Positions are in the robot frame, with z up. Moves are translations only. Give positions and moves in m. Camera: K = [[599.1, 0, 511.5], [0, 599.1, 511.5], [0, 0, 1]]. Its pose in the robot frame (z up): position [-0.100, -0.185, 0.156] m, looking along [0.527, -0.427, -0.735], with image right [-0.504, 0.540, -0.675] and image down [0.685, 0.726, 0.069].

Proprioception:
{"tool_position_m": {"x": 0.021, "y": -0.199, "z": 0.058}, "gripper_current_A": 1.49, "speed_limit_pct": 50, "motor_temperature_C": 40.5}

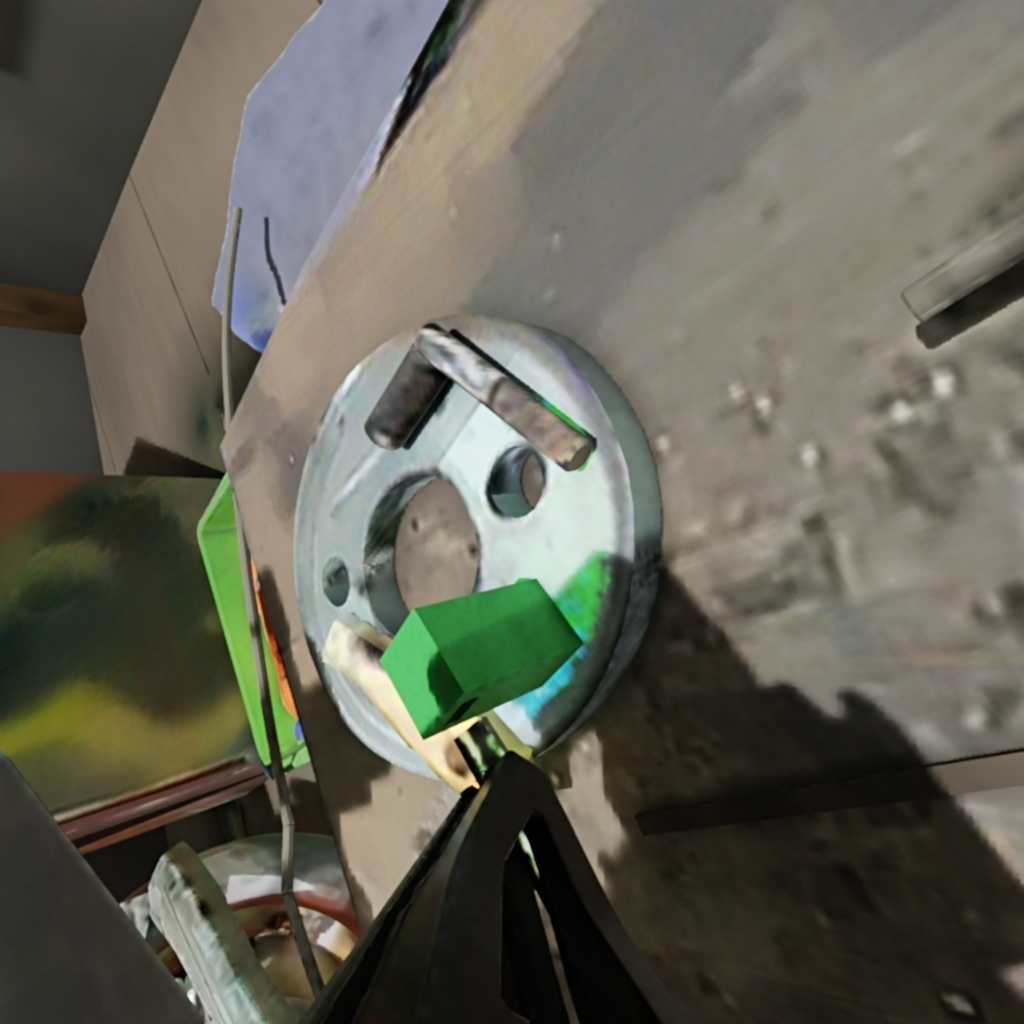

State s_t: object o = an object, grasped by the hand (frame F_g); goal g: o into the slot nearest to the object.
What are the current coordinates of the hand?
{"x": 0.021, "y": -0.199, "z": 0.058}
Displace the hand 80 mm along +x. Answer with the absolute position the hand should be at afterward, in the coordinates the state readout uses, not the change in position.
{"x": 0.101, "y": -0.199, "z": 0.058}
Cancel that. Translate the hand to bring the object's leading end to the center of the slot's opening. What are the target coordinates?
{"x": 0.020, "y": -0.203, "z": 0.058}
